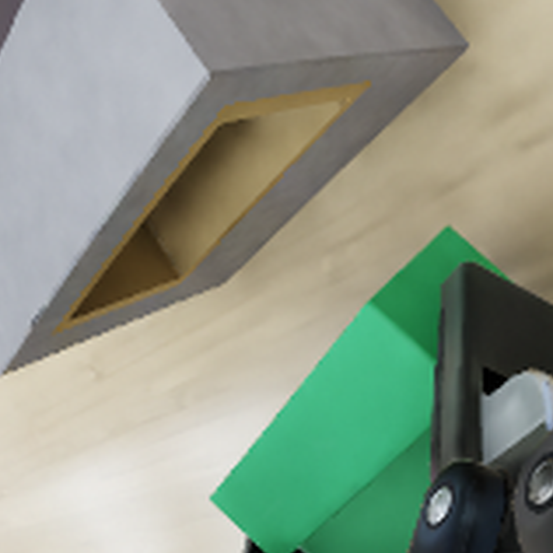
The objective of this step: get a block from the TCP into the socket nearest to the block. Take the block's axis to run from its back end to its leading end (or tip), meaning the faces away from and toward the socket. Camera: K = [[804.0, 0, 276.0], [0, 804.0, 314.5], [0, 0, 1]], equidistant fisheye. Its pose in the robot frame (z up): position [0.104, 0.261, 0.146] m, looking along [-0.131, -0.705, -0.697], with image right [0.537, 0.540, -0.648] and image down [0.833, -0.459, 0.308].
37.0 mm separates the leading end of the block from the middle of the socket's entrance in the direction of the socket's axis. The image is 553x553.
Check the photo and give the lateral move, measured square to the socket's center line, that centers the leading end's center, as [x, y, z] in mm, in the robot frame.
[0.0, -4.1, 1.0]

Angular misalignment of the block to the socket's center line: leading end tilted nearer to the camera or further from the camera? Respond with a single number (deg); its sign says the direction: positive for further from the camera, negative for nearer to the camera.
1

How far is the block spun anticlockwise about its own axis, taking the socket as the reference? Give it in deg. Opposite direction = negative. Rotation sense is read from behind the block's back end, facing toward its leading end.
0

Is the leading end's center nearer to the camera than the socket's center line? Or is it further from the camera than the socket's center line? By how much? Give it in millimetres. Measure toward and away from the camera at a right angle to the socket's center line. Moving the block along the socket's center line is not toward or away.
Unclear from this view: probably between 9.0 mm nearer and 1.0 mm further. A closer look or another angle would help.

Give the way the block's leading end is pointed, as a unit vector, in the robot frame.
[-0.97, -0.19, 0.17]

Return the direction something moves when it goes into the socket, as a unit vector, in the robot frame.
[-1.00, 0.00, 0.00]

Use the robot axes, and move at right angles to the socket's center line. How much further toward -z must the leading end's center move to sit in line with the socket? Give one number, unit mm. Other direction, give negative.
-1.0
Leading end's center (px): x=319, y=372
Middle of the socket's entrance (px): x=196, y=217
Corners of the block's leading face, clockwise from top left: x=366, y=301, x=449, y=222, x=290, y=416, x=206, y=500
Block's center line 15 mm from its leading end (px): x=382, y=429
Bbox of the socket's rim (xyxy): [66, 98, 350, 322]
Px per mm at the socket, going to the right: 5.3
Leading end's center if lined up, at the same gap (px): x=303, y=383
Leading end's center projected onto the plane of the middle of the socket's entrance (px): x=210, y=203
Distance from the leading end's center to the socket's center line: 4.2 mm
